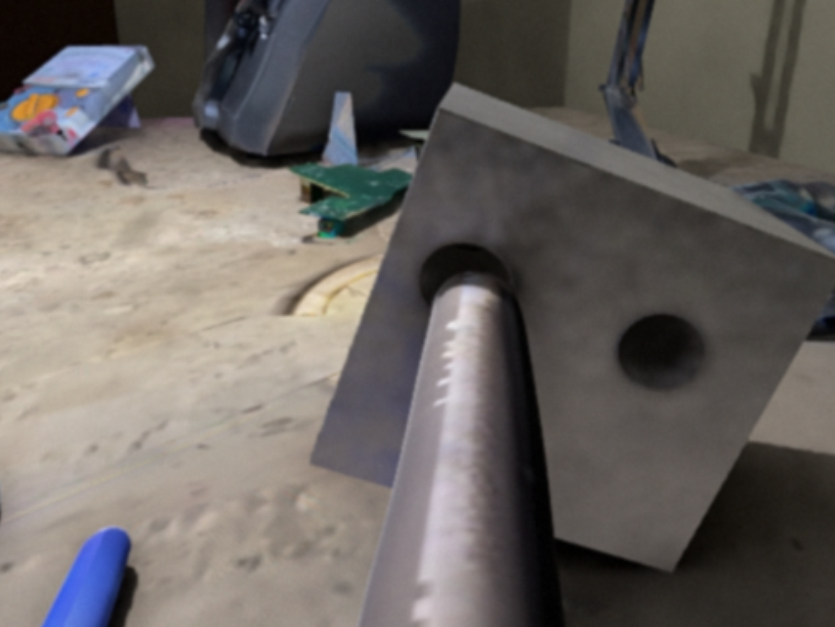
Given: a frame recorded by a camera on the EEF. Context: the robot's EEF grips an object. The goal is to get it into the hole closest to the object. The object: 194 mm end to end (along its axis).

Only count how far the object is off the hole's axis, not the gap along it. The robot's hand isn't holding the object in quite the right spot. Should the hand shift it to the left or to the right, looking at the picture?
It should shift it to the left.
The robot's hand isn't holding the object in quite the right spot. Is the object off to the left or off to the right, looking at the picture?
It's off to the right.
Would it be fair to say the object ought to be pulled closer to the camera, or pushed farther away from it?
pulled
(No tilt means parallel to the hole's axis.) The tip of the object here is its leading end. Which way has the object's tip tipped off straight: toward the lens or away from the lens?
Away from the lens, by 6°.
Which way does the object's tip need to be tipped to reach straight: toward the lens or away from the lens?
Toward the lens, by 6°.
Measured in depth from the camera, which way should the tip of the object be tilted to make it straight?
Toward the camera
